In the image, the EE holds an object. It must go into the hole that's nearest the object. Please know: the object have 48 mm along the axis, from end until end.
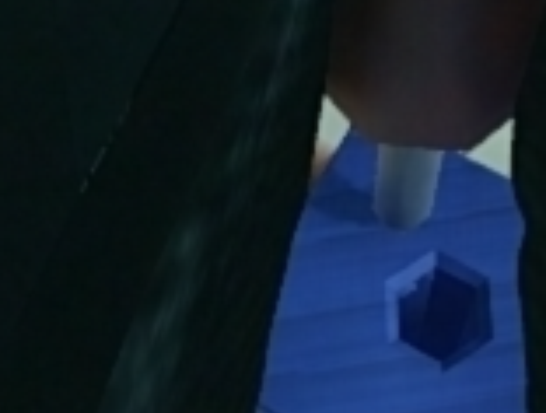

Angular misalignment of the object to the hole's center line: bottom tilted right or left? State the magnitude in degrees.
0°
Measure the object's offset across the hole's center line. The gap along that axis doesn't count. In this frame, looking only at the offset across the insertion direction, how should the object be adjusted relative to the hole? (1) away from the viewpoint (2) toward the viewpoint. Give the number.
2
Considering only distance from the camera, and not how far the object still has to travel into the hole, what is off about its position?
It is too far from the camera
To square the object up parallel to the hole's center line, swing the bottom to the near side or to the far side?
Far side
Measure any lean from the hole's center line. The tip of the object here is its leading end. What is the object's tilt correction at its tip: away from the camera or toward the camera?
The tip needs 2° away from the camera.
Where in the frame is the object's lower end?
[399, 217]
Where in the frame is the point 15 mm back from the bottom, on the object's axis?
[414, 121]
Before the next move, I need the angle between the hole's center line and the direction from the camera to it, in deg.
18
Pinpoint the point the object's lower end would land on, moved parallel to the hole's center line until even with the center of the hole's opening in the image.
[399, 223]
